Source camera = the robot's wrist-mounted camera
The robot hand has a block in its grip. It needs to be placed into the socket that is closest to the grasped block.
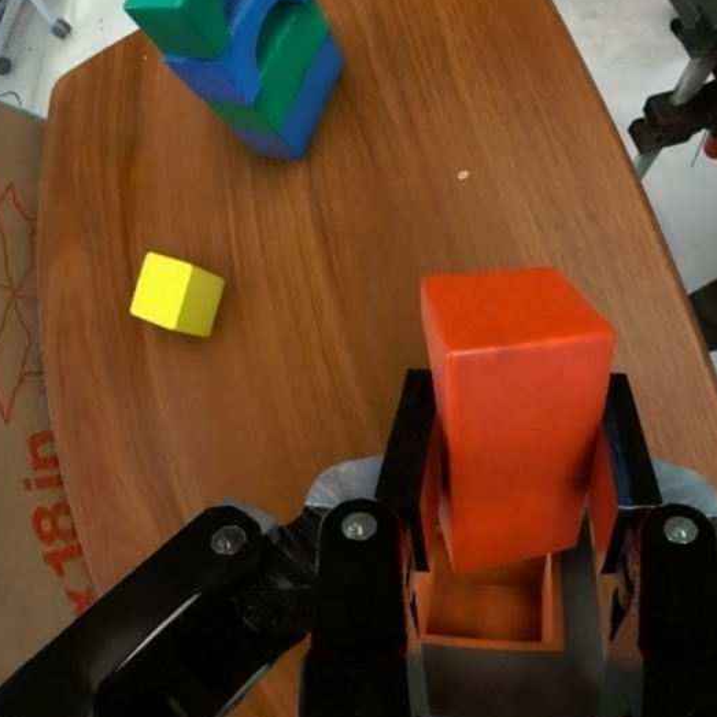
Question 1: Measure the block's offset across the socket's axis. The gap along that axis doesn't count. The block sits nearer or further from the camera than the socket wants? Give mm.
Further, 13.8 mm.

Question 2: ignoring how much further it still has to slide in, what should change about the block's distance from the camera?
make it closer

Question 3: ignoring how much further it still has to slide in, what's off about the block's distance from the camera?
it's too far

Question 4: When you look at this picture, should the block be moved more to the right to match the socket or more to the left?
left

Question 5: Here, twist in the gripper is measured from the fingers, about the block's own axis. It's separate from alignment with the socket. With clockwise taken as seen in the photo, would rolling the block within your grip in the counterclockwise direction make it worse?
Yes

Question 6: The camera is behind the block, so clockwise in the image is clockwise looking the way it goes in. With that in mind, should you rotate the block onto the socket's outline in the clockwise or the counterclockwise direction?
Rotate it in the clockwise direction.
